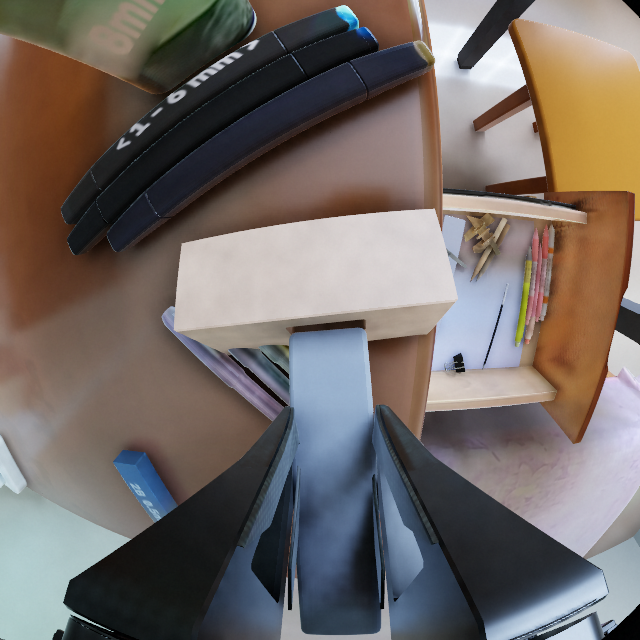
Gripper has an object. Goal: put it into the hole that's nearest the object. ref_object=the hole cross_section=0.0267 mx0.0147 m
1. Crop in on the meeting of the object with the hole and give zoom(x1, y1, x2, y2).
zoom(150, 310, 470, 630)
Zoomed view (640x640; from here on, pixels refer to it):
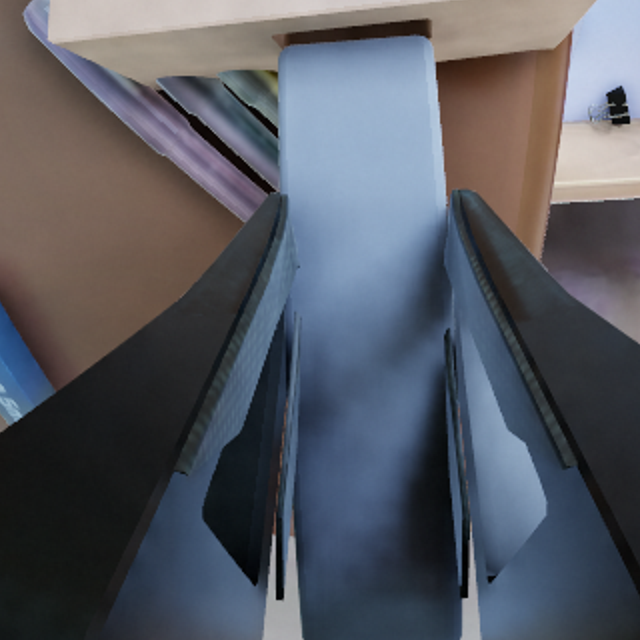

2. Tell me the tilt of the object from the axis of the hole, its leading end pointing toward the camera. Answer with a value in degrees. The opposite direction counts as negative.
-5.9

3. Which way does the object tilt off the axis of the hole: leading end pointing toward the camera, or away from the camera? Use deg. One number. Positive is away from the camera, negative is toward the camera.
5.9

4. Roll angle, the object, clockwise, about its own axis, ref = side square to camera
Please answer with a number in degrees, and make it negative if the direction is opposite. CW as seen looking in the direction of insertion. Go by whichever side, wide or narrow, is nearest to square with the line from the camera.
-4.2

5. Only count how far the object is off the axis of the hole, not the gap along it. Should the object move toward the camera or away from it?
toward

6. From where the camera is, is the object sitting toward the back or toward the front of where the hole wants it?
back

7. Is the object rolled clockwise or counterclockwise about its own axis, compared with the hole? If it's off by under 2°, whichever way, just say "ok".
ok

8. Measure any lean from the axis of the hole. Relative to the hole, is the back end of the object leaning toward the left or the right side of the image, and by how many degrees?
Toward the left side, 1.6 degrees
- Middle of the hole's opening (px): [354, 37]
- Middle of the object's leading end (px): [357, 51]
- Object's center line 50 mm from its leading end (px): [371, 344]
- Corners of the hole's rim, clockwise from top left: [269, 34], [432, 17], [430, 40], [287, 54]
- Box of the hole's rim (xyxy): [269, 17, 432, 54]
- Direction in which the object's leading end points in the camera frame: [-0.04, -0.92, 0.38]
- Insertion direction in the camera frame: [-0.07, -0.96, 0.28]
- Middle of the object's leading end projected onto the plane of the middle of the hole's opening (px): [356, 40]
